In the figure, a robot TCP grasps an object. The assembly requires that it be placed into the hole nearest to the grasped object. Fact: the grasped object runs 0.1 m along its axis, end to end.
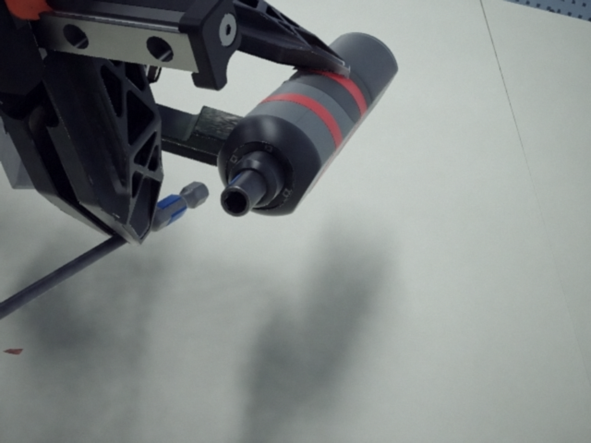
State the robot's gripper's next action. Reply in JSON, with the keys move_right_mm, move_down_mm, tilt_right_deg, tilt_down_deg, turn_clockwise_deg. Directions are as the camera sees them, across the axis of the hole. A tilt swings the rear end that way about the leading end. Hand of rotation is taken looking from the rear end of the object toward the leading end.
{"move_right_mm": 8.1, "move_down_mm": 5.7, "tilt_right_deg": 13, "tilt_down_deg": -2, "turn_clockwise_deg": 0}
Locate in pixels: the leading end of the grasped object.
[201, 190]
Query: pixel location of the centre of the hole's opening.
[235, 202]
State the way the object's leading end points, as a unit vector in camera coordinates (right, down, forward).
[0.48, -0.36, 0.80]
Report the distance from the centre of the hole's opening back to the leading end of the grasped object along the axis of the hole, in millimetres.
8
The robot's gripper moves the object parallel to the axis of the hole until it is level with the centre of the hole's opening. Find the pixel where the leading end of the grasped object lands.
[210, 182]
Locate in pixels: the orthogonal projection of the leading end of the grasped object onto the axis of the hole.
[227, 210]
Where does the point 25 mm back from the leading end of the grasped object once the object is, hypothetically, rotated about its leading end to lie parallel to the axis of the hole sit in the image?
[169, 220]
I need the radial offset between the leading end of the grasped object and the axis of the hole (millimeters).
10
